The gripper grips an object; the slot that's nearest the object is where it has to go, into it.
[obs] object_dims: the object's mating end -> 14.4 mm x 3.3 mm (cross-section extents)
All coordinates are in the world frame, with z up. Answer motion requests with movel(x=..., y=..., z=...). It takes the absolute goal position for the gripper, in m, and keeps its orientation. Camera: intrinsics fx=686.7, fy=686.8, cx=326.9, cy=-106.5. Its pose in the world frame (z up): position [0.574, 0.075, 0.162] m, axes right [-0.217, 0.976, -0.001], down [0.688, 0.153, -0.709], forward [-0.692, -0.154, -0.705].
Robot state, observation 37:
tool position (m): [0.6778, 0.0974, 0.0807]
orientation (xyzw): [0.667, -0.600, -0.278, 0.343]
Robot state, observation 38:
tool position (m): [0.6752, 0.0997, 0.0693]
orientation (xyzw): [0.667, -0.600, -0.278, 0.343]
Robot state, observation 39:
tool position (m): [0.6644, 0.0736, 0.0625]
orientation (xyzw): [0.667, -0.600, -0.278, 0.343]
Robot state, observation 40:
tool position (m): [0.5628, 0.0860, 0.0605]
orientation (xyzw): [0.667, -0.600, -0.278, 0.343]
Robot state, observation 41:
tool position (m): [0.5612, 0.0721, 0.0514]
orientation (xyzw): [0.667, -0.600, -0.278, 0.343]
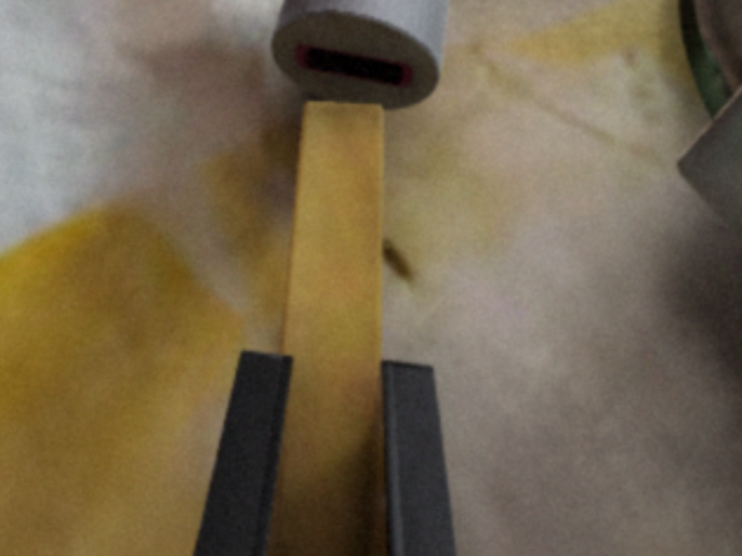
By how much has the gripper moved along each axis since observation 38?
[-0.1140, -0.0276, -0.0179]
